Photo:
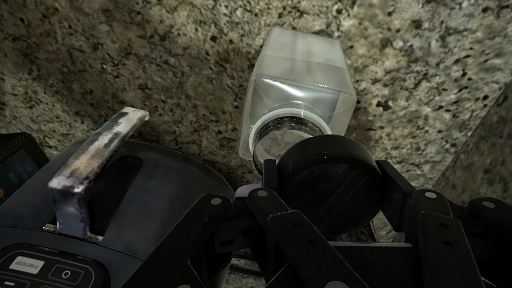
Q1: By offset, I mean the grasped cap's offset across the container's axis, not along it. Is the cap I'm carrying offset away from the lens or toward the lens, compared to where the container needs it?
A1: It's offset toward the lens.

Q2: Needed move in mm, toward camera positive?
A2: -4 mm

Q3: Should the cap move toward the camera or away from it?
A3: away

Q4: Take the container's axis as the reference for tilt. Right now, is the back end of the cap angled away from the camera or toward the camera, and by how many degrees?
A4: Toward the camera, 2 degrees

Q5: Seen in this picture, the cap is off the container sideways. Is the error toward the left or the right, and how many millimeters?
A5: Toward the right, 20 mm

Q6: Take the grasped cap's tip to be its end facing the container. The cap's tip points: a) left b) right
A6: a
